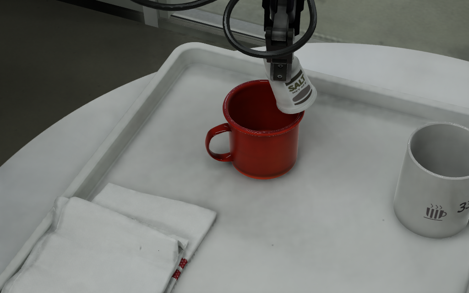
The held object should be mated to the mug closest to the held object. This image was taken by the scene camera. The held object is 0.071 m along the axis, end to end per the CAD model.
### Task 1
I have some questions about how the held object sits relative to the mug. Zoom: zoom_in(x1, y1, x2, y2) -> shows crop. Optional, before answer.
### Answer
zoom_in(240, 0, 450, 210)
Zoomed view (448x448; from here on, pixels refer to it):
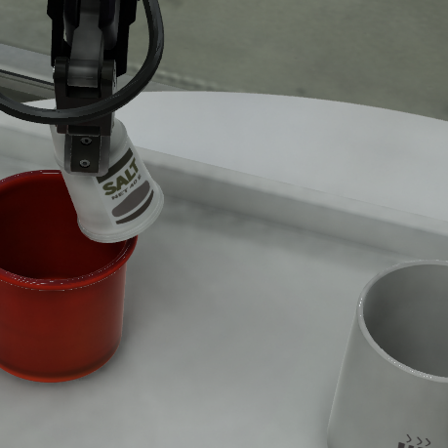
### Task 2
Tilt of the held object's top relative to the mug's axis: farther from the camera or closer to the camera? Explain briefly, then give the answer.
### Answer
Bottom at [121, 210]
20 mm back along its center line: [108, 182]
If it were straight, that would be at [122, 180]
The difference has a component of 0.7 px closer to the camera
At about 1.3 px/mm, that's 0.7 / 1.3 = 0.5 mm
Its top leans asin(0.5 / 20) = 1° that way, so its bottom points farther from the camera
=> Closer
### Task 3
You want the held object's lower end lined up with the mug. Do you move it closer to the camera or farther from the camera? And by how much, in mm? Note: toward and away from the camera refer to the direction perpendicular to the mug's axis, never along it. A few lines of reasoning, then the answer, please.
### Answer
Bottom at [121, 210], mug at [50, 224]
Gap along the axis ≈ 15.7 mm
Pushed straight in, it lands at [119, 233]
Its miss has a component of 7.2 px closer to the camera
Scale that way ≈ 1.29 px/mm
Offset = 7.2 / 1.29 = 5.6 mm
=> 5.6 mm farther
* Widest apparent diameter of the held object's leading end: 90 px
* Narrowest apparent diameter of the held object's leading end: 58 px
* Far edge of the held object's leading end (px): [120, 180]
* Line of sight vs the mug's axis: 48°
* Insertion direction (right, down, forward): [0.03, 0.70, 0.71]
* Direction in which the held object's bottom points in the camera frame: [0.38, 0.65, 0.66]
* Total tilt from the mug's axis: 21°
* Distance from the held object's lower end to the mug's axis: 36.3 mm
